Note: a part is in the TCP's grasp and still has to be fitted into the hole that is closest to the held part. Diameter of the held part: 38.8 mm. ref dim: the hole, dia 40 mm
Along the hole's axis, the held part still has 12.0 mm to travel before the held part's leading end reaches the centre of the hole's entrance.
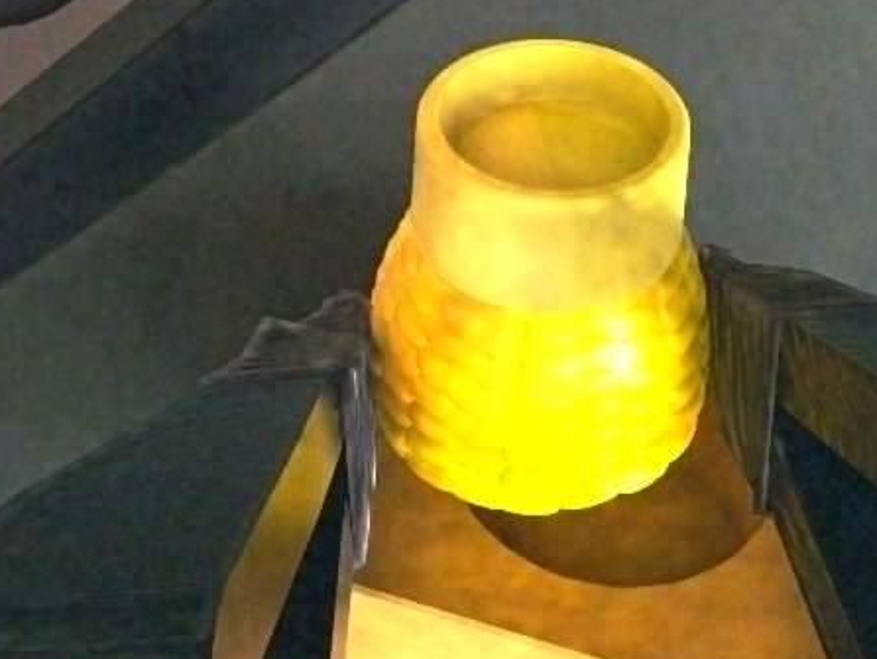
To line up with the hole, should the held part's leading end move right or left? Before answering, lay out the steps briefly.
Leading end at (533, 387), hole at (613, 449)
Gap along the axis ≈ 12.0 mm
Pushed straight in, it lands at (528, 452)
Its miss has a component of 84.1 px left
Scale that way ≈ 8.17 px/mm
Offset = 84.1 / 8.17 = 10.3 mm
So: right
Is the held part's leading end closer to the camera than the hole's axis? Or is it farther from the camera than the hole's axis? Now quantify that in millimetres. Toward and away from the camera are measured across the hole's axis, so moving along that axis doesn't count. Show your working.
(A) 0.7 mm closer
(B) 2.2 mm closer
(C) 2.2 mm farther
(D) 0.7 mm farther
Leading end at (533, 387), hole at (613, 449)
Gap along the axis ≈ 12.0 mm
Pushed straight in, it lands at (528, 452)
Its miss has a component of 14.0 px closer to the camera
Scale that way ≈ 6.33 px/mm
Offset = 14.0 / 6.33 = 2.2 mm
So: B
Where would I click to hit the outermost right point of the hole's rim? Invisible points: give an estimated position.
(777, 469)
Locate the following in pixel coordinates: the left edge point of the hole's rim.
(452, 428)
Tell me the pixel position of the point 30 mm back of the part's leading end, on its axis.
(548, 187)
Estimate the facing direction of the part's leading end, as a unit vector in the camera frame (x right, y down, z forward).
[-0.02, 0.69, 0.73]
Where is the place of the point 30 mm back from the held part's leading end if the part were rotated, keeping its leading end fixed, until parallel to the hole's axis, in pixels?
(550, 185)
